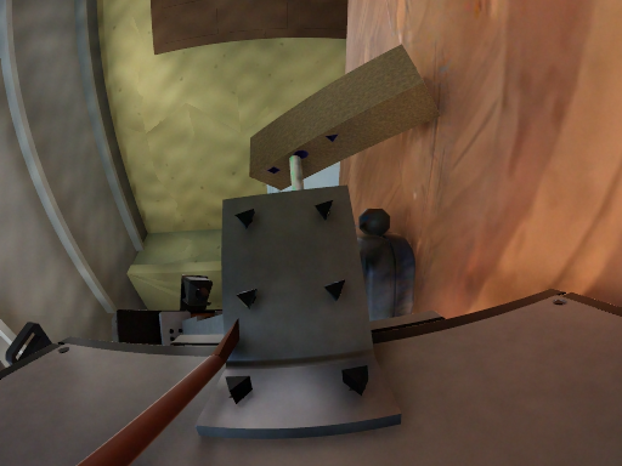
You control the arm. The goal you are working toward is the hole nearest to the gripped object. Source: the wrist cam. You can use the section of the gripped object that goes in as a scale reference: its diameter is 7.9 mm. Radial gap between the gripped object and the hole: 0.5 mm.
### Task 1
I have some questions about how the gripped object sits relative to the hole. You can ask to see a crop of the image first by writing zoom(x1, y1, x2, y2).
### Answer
zoom(210, 100, 340, 230)
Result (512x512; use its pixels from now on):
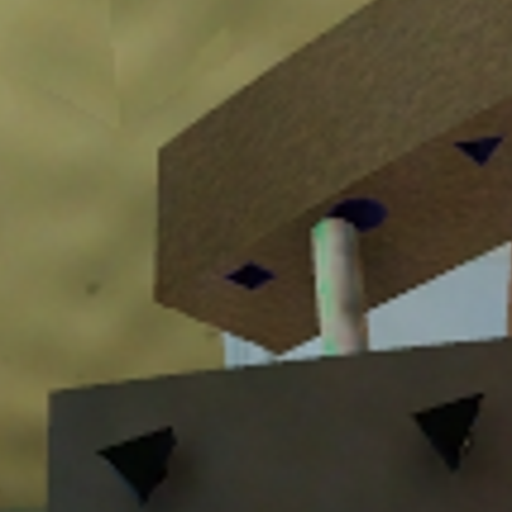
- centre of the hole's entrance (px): (356, 215)
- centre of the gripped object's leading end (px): (334, 231)
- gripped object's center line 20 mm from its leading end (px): (342, 327)
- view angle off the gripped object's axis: 53 deg
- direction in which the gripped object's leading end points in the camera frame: [-0.10, -0.92, 0.37]
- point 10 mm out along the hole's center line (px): (361, 263)
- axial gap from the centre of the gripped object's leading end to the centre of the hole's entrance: 1.8 mm
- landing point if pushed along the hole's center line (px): (333, 223)
